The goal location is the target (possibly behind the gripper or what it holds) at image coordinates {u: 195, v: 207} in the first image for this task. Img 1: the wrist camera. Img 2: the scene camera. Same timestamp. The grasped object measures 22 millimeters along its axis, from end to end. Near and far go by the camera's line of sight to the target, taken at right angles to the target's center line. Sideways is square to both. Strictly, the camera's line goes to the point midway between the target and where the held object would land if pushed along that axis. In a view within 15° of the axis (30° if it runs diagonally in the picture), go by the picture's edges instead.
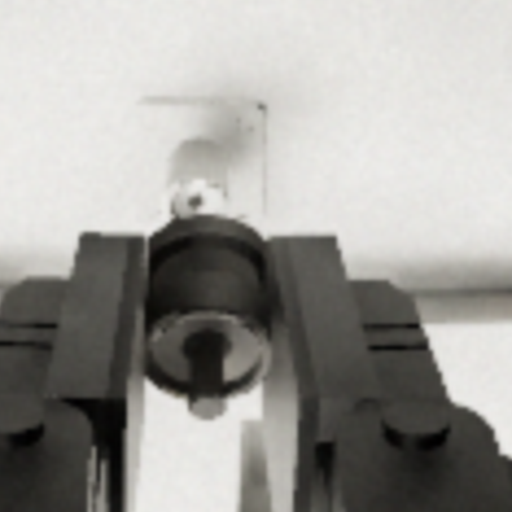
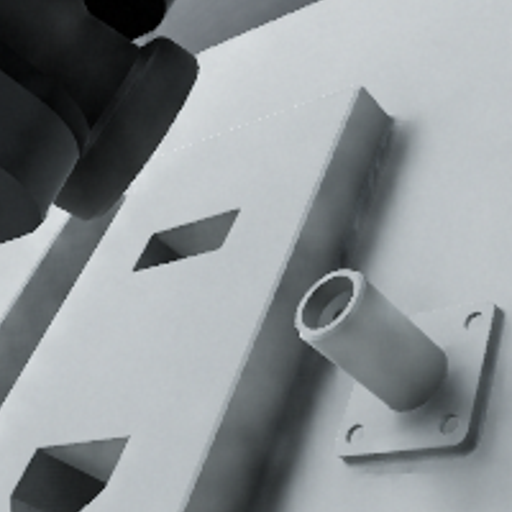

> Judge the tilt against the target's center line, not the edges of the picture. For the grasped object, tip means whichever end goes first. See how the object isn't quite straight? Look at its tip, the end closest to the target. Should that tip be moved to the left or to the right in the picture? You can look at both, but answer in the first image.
Right

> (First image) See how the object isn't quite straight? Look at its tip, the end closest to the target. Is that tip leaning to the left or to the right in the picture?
Left

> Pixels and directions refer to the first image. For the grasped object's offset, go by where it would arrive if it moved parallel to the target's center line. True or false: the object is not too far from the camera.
True

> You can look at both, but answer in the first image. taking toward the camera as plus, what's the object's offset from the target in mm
+3 mm

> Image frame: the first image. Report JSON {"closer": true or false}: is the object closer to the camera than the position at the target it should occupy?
{"closer": true}

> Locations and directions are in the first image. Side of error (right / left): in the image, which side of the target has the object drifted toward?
Right

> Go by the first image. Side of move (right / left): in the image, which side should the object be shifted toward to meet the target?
Left

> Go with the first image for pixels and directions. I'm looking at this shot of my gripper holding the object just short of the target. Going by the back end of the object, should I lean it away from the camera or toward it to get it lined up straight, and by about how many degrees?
Toward the camera, 16°

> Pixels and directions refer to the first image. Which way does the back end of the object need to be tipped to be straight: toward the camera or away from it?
The back end needs to be tipped toward the camera.
